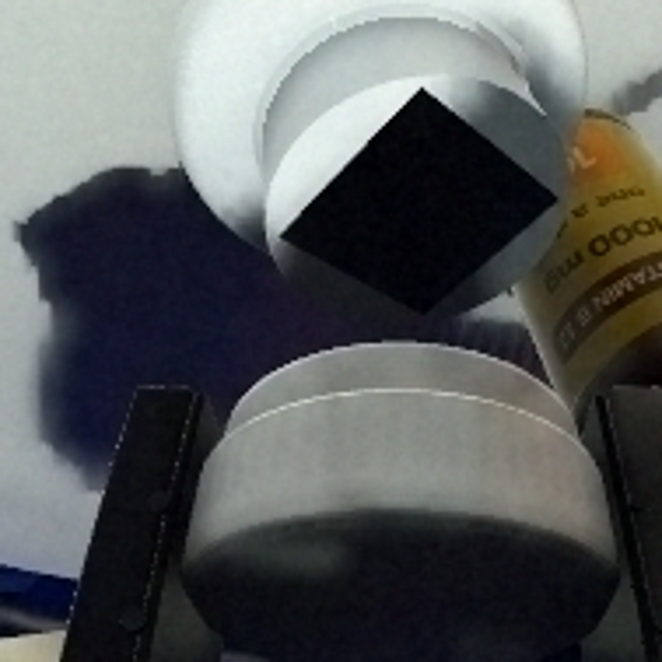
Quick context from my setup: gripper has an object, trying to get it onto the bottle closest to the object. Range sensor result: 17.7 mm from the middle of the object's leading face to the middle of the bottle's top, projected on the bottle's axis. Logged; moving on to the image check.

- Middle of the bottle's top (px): (423, 216)
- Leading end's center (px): (401, 466)
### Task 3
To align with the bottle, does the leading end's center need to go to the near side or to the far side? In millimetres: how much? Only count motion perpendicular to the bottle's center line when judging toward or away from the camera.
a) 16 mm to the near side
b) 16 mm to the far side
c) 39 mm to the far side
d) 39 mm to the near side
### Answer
a
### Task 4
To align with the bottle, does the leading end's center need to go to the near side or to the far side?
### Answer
Near side
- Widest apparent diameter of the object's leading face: 353 px
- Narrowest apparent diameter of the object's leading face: 206 px
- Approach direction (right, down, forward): [-0.20, -0.69, 0.70]
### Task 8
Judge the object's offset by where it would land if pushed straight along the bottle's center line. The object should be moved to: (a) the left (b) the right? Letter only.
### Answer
b
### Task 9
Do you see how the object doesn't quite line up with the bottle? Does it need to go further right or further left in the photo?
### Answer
It needs to go further right.
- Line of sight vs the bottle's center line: 40°
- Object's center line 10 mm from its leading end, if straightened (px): (421, 553)
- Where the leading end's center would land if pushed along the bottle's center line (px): (374, 340)
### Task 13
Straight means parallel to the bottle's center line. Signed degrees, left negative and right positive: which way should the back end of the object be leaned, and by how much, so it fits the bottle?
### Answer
+11°
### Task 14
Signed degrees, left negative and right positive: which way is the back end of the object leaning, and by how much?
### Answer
-11°
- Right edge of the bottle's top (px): (571, 180)
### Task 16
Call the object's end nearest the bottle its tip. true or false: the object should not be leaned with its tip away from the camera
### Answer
true
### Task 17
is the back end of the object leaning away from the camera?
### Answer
no
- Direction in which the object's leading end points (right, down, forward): [-0.01, -0.66, 0.75]
